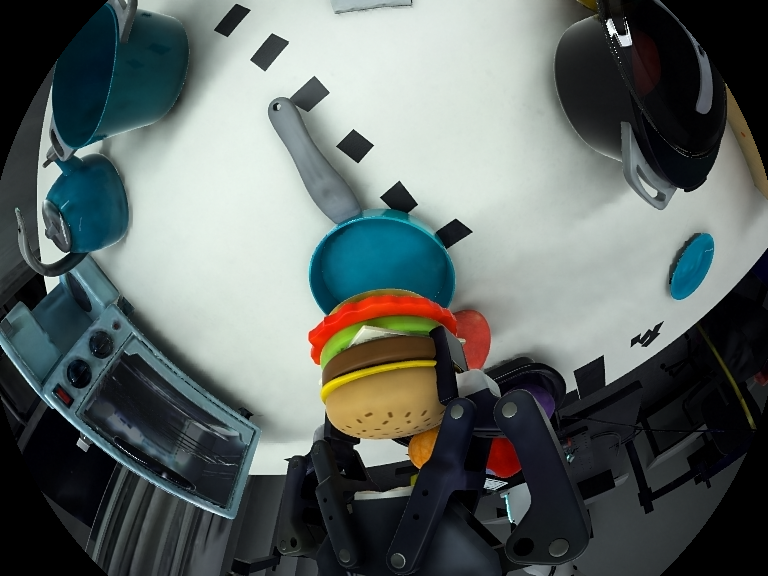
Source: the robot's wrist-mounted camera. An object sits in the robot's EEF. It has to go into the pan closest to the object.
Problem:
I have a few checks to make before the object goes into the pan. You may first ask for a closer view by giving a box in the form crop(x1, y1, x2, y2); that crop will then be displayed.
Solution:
crop(210, 50, 600, 440)
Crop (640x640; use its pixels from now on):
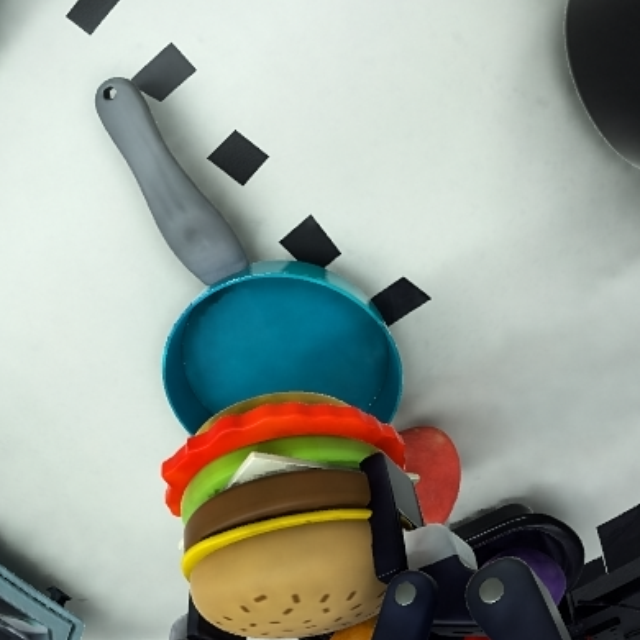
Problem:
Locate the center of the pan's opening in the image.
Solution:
(279, 389)
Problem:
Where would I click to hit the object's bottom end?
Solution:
(279, 445)
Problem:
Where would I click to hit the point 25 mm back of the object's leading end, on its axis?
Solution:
(290, 509)
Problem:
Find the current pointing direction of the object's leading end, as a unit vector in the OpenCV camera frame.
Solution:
[-0.15, -0.75, 0.65]
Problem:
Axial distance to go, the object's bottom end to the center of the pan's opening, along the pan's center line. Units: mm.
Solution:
56 mm
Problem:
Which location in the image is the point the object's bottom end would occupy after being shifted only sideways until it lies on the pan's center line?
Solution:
(268, 476)
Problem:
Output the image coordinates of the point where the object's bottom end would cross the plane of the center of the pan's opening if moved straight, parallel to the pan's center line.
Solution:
(289, 360)
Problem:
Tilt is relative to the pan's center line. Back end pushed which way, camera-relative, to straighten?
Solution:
Toward the camera.
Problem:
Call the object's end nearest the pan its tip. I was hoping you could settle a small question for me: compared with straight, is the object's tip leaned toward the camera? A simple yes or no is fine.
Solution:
Yes
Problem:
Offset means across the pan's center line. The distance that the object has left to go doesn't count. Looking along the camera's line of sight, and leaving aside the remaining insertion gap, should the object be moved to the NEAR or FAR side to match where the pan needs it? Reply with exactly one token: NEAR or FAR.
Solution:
FAR
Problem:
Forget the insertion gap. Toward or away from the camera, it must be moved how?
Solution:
Away from the camera
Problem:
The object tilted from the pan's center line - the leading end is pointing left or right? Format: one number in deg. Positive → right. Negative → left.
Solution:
-14
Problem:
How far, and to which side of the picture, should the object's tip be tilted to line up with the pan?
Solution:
14° to the right
